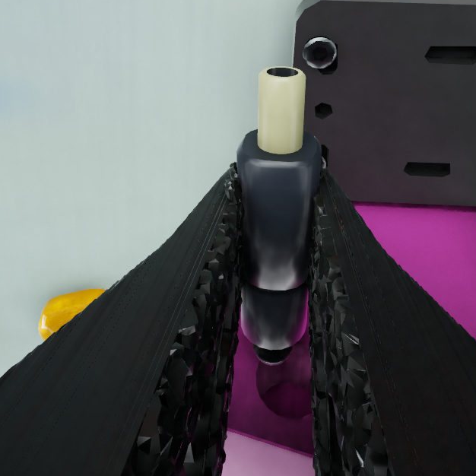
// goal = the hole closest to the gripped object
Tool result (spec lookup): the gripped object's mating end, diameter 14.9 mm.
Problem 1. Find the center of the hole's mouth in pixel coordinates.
[291, 377]

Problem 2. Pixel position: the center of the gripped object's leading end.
[272, 349]

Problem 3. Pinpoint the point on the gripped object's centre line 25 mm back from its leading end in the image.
[275, 259]

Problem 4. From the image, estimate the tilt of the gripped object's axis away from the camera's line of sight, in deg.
41°

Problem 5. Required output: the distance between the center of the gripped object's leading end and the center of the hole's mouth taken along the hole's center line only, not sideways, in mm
2.7 mm

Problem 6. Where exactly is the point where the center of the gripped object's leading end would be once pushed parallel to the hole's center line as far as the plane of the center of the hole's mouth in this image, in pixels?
[272, 356]

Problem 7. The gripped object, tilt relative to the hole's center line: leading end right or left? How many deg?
right, 1°

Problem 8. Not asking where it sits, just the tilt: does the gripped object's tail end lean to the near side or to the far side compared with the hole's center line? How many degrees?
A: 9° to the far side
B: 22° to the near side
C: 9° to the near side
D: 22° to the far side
A

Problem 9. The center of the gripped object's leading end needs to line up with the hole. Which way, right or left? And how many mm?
right, 4.7 mm

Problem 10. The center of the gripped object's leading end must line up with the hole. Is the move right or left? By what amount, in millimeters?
right, 4.7 mm

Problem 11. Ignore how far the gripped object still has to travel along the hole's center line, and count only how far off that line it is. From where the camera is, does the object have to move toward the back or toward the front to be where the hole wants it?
front

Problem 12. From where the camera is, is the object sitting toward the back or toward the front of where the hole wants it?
back

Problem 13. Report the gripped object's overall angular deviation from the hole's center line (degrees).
9°
